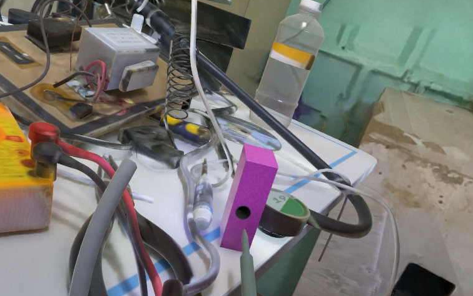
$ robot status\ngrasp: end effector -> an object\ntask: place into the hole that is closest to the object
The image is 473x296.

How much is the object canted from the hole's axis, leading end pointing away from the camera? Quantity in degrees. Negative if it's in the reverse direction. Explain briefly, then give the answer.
Leading end at [244, 229]
30 mm back along its center line: [246, 261]
If it were straight, that would be at [246, 258]
The difference has a component of 3.1 px further from the camera
At about 1.47 px/mm, that's 3.1 / 1.47 = 2.1 mm
Its rear end leans asin(2.1 / 30) = 4° that way, so its leading end points nearer to the camera
Answer: -4
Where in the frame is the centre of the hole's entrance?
[243, 212]
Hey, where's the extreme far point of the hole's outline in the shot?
[243, 218]
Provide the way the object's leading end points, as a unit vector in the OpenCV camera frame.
[0.02, -0.50, 0.87]
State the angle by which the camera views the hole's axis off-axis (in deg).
29
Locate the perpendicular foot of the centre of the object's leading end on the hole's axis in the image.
[244, 229]
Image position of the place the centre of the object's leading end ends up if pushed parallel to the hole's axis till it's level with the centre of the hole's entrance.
[242, 212]
